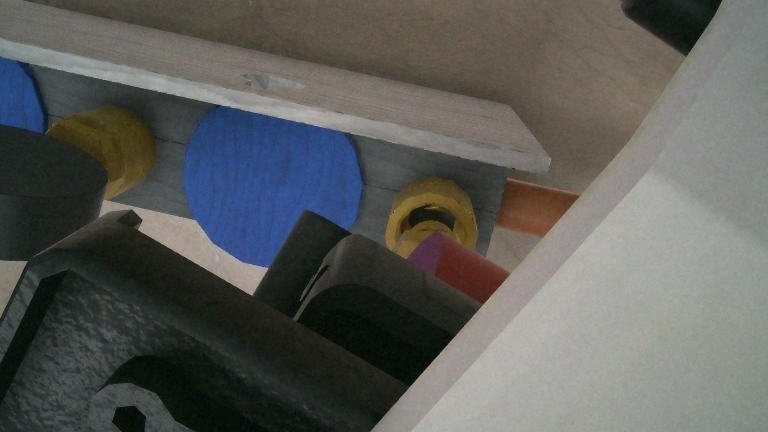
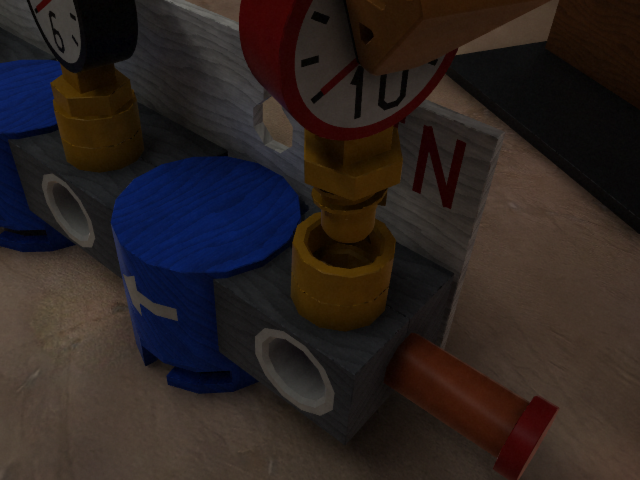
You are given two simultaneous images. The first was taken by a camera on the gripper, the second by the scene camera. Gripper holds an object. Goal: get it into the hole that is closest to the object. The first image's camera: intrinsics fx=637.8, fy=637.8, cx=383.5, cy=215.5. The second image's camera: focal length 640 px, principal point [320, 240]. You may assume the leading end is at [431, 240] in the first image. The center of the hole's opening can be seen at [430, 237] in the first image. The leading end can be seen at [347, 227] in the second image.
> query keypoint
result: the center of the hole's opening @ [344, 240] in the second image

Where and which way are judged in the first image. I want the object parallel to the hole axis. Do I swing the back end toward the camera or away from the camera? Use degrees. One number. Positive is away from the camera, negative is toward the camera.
-4
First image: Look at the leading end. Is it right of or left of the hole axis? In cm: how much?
Right, 0.02 cm
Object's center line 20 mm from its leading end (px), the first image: [429, 267]
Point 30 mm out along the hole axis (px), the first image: [428, 271]
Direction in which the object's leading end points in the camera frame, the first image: [0.10, -0.36, 0.93]
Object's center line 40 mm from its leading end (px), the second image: [354, 105]
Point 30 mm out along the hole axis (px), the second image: [353, 152]
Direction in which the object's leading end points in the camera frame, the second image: [-0.01, 0.71, 0.70]
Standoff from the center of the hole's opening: 0.47 cm
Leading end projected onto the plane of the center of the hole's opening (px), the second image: [346, 239]
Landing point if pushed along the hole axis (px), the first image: [431, 235]
